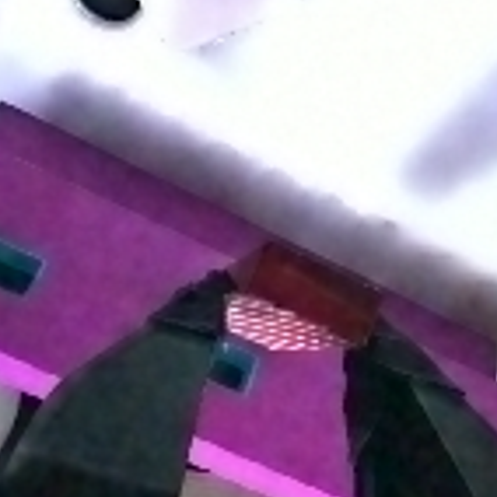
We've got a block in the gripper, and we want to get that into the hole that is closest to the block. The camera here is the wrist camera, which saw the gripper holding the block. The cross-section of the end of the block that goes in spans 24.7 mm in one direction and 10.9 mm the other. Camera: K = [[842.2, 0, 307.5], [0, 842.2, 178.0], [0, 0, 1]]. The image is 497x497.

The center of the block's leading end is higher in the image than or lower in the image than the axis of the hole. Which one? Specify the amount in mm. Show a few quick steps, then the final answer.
Leading end at (242, 313), hole at (208, 357)
Gap along the axis ≈ 16.7 mm
Pushed straight in, it lands at (224, 336)
Its miss has a component of 22.5 px up in the image
Scale that way ≈ 3.36 px/mm
Offset = 22.5 / 3.36 = 6.7 mm
Final answer: 6.7 mm higher
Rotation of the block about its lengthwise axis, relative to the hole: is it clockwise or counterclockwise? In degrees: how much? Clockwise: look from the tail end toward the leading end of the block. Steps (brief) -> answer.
Across its leading end, its midline runs from (234, 332) to (250, 294)
Matched to the hole, that would run from (234, 332) to (250, 295)
So it's rolled about 0°
Final answer: 0°
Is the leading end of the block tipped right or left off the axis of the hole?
right
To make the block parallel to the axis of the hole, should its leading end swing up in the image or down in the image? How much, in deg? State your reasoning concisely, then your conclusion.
Leading end at (242, 313)
50 mm back along its center line: (286, 302)
If it were straight, that would be at (309, 224)
The difference has a component of 73.5 px down in the image
At about 4.07 px/mm, that's 73.5 / 4.07 = 18.1 mm
Its tail end leans asin(18.1 / 50) = 21° that way, so its leading end points up in the image
Final answer: 21° down
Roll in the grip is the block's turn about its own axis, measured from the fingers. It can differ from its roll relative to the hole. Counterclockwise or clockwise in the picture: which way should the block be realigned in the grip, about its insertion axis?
counterclockwise
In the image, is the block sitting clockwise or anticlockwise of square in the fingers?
clockwise
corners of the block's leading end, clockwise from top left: (209, 275), (291, 313), (275, 351), (192, 313)
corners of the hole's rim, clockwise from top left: (174, 320), (256, 357), (243, 394), (158, 356)
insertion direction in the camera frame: [-0.36, 0.52, 0.78]
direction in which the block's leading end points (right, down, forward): [-0.26, 0.20, 0.95]
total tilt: 22°
